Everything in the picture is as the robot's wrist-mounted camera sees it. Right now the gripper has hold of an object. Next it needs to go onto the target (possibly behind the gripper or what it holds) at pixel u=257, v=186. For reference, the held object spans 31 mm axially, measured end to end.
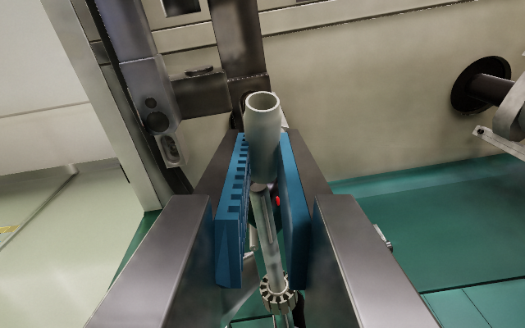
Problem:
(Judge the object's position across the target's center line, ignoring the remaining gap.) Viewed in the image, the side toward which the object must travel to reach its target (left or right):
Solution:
Left
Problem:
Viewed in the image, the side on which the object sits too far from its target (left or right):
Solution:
Right
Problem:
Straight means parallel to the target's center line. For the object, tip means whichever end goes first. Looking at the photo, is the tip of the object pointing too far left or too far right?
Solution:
It's pointing too far left.
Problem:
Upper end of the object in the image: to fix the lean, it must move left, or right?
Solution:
left
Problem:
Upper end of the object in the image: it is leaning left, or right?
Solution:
right
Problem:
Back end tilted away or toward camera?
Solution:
toward
